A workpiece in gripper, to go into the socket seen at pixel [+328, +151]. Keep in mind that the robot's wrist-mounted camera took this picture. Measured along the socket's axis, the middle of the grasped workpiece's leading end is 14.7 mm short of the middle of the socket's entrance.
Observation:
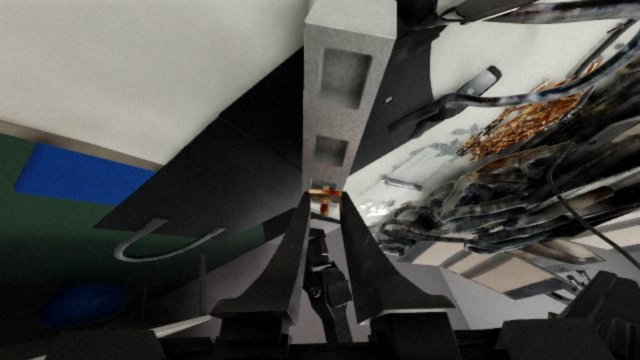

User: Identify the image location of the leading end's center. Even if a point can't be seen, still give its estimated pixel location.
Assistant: (326, 186)
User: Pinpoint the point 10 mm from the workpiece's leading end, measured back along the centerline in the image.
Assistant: (325, 201)
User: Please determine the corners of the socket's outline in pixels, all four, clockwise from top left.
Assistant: (313, 133), (349, 141), (341, 167), (311, 161)
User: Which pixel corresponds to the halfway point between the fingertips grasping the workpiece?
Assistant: (323, 195)
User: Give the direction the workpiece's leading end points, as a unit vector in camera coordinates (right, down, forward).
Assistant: [0.08, -0.95, 0.30]
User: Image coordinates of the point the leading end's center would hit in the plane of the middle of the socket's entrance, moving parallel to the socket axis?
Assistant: (330, 169)
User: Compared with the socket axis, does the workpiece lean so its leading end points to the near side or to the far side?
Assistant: near side
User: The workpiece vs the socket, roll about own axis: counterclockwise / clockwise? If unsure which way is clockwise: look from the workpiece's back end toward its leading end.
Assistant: counterclockwise
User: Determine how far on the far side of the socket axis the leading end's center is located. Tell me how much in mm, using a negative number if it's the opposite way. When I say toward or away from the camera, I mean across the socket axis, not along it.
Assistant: +18
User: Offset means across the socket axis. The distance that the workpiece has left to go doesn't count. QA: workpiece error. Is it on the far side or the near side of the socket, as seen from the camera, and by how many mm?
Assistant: Far side, 18 mm
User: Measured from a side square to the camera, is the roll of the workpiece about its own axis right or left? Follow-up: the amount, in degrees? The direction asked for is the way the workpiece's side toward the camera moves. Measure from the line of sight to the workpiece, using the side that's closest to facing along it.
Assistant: 3° left
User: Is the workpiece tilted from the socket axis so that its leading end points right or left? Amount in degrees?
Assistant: 8° left
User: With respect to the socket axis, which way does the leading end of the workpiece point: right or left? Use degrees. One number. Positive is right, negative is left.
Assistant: -8
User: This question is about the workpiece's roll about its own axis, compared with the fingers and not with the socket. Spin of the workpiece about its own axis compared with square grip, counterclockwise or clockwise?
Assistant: counterclockwise
